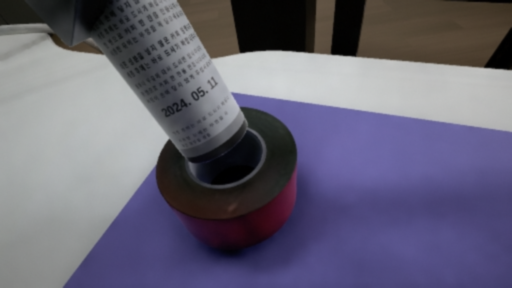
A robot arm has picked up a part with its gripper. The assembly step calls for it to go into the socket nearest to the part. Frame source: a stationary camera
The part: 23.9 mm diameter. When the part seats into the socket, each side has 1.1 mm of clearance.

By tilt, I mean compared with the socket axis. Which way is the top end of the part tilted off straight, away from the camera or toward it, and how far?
Away from the camera, 22 degrees
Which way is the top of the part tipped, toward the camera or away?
away
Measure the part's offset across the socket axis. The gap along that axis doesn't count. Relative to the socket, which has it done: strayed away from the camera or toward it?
toward
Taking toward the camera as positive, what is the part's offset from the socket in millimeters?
1 mm
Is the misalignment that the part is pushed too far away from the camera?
No
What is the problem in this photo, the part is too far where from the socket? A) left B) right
A
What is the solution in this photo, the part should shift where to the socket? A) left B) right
B
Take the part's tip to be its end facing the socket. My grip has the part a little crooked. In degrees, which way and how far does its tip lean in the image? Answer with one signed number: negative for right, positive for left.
-15°
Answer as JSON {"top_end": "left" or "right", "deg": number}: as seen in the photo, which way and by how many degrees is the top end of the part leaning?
{"top_end": "left", "deg": 15}
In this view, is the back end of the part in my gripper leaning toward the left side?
Yes
